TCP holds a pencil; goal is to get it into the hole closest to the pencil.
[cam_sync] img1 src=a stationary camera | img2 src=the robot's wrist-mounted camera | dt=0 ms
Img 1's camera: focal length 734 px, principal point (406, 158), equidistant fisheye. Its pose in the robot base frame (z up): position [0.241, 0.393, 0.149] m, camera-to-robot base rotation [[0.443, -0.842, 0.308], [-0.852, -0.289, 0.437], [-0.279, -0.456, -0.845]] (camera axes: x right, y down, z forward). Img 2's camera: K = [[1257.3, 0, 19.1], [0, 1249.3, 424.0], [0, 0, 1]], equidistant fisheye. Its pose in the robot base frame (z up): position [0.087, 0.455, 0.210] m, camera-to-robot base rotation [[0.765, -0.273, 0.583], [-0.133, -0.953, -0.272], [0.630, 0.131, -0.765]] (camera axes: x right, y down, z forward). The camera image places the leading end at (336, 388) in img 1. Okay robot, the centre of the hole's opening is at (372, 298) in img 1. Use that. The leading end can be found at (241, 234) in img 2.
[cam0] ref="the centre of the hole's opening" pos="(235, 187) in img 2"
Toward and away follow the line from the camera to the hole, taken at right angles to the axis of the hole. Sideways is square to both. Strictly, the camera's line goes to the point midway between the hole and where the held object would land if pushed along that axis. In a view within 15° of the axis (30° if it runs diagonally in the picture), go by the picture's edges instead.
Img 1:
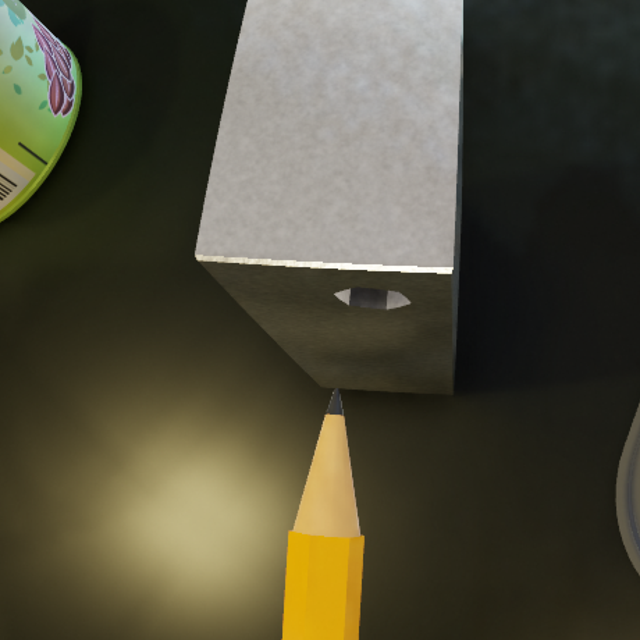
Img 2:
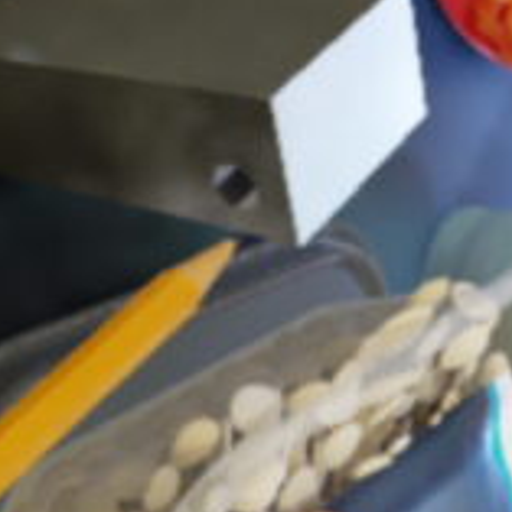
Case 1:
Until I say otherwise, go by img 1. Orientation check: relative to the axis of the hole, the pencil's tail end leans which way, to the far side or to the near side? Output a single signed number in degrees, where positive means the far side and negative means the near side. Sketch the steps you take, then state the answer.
Leading end at (336, 388)
20 mm back along its center line: (324, 569)
If it were straight, that would be at (321, 570)
The difference has a component of 0.8 px to the far side
At about 0.86 px/mm, that's 0.8 / 0.86 = 0.9 mm
Its tail end leans asin(0.9 / 20) = 3° that way, so its leading end points to the near side
=> 3

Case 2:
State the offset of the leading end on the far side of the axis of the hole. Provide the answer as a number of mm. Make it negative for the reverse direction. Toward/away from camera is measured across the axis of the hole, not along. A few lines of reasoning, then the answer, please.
Img 1: leading end at (336, 388), hole at (372, 298)
Img 2: leading end at (241, 234), hole at (235, 187)
Let g be the gap along the axis, d the offset away from img 1's camera, and s the offset to the right in img 1
s ≈ -3.3 mm
In img 1 it looks 10.1 mm out along the axis: 0.96 g + 0.28 d + 0.01 s = 10.1
In img 2 it looks 6.2 mm across the axis (down is positive): -0.79 d + 0.61 s = 6.2
Solving: g = 13.6 mm, d = -10.4 mm
=> -10.4

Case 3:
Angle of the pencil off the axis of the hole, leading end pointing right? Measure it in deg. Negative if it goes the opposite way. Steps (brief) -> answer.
Leading end at (336, 388)
20 mm back along its center line: (324, 569)
If it were straight, that would be at (321, 570)
The difference has a component of 2.9 px right
At about 9.6 px/mm, that's 2.9 / 9.6 = 0.3 mm
Its tail end leans asin(0.3 / 20) = 1° that way, so its leading end points left
=> -1
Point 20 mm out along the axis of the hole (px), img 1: (360, 455)
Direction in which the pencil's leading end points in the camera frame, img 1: [0.05, -0.91, 0.41]
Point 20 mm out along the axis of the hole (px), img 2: (168, 250)
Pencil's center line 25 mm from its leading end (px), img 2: (144, 323)
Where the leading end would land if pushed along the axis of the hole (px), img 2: (284, 190)
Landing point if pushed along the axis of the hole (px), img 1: (347, 271)
